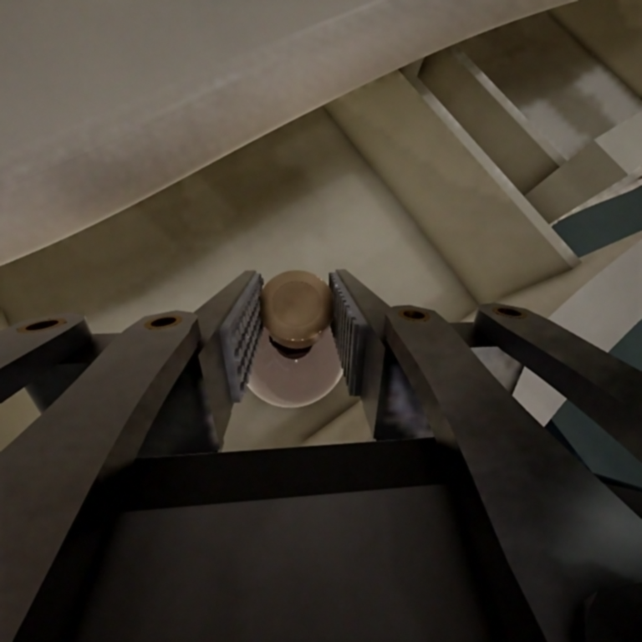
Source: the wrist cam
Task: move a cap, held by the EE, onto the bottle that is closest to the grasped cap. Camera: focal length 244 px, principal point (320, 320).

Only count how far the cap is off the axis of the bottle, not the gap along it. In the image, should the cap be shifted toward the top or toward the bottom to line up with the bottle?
Toward the bottom

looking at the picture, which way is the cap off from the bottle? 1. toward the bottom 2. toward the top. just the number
2

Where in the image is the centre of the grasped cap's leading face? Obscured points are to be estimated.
(297, 315)

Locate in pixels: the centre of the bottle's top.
(293, 328)

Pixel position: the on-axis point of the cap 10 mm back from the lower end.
(297, 307)

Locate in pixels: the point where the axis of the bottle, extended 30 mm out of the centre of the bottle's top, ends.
(293, 309)

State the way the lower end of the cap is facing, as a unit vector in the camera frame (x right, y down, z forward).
[-0.07, 0.31, 0.95]

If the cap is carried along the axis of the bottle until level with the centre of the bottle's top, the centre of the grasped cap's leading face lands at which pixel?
(297, 317)

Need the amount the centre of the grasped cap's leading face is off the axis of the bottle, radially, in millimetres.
5.2 mm
